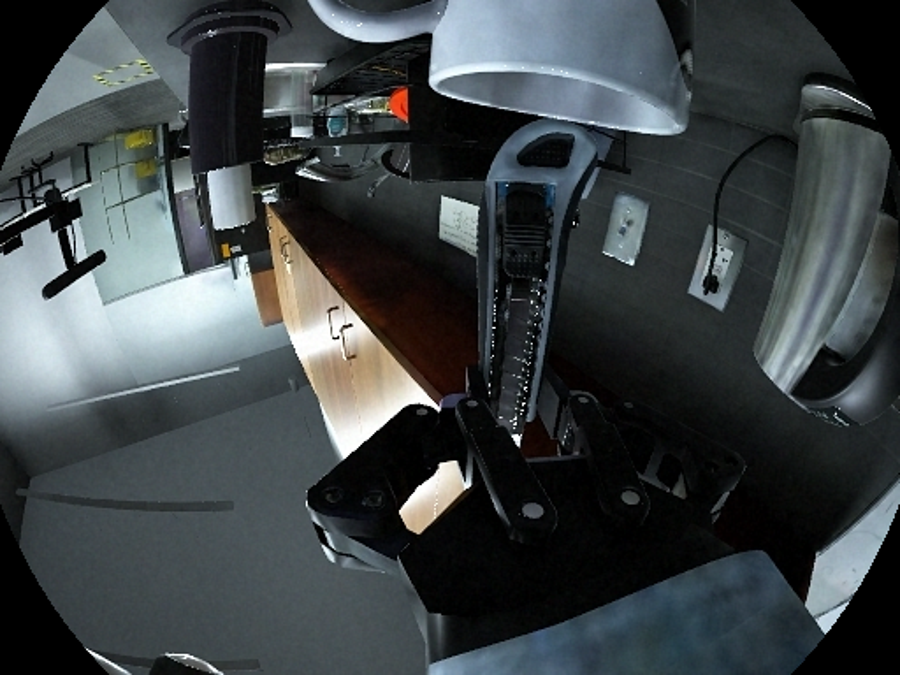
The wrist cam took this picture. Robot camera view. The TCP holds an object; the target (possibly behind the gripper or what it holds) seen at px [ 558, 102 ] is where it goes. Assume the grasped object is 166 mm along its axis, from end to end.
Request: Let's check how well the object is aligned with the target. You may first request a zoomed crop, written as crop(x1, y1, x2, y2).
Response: crop(340, 0, 740, 400)
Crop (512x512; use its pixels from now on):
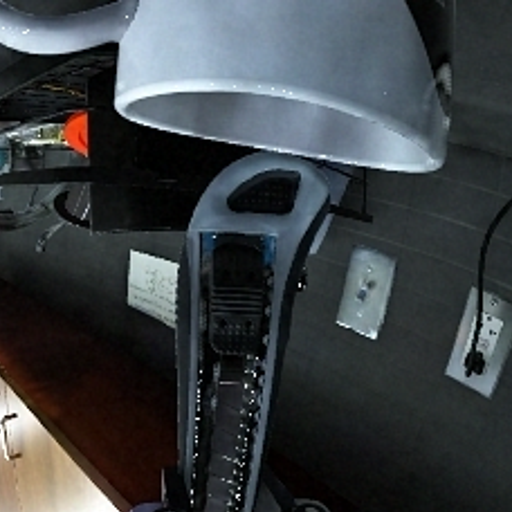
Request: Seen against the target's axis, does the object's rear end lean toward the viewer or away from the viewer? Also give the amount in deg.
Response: 1 degree toward
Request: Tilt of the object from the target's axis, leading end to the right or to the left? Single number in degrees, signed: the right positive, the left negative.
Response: -5
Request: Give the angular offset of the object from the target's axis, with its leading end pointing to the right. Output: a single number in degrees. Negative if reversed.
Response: -5
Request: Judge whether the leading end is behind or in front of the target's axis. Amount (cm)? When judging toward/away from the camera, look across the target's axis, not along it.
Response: Can't tell exactly from this view: probably between 0.00 cm and 1.70 cm behind. A closer look or another angle would help.
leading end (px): [275, 153]
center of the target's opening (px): [279, 130]
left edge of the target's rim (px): [134, 118]
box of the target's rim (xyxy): [126, 92, 429, 166]
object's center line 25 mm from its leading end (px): [272, 233]
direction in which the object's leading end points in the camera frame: [-0.01, -0.86, -0.51]
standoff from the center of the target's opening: 0.52 cm
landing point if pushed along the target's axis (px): [277, 136]
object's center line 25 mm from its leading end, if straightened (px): [265, 232]
